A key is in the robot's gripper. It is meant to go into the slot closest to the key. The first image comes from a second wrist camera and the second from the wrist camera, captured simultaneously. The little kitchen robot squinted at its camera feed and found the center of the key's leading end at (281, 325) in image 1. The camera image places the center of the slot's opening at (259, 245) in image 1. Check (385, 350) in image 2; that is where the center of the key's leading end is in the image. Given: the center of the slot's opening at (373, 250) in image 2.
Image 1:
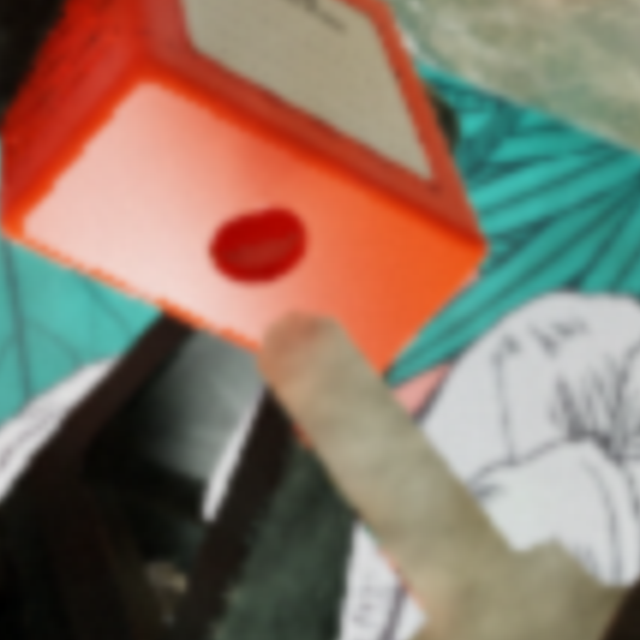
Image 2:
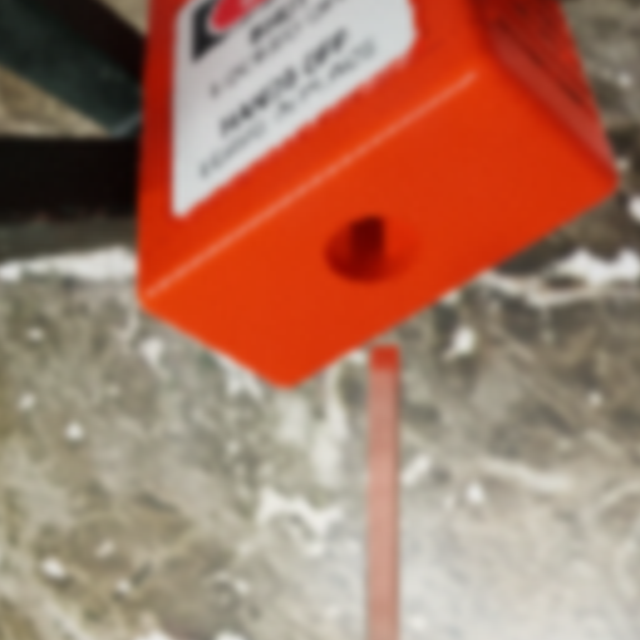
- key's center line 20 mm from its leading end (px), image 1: (408, 500)
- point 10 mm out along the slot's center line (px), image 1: (275, 323)
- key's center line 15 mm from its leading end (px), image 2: (383, 537)
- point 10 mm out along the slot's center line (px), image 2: (386, 344)
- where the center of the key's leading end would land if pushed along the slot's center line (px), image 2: (371, 253)
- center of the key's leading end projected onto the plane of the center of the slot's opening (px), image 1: (264, 245)
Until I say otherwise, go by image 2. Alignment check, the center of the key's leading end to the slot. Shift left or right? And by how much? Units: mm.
0 mm
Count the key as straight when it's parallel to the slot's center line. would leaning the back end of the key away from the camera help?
no
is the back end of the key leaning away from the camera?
yes
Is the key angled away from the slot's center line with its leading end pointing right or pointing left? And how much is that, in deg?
8.0° right
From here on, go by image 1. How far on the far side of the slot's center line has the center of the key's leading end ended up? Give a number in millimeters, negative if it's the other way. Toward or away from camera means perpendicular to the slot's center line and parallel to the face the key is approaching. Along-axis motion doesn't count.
0
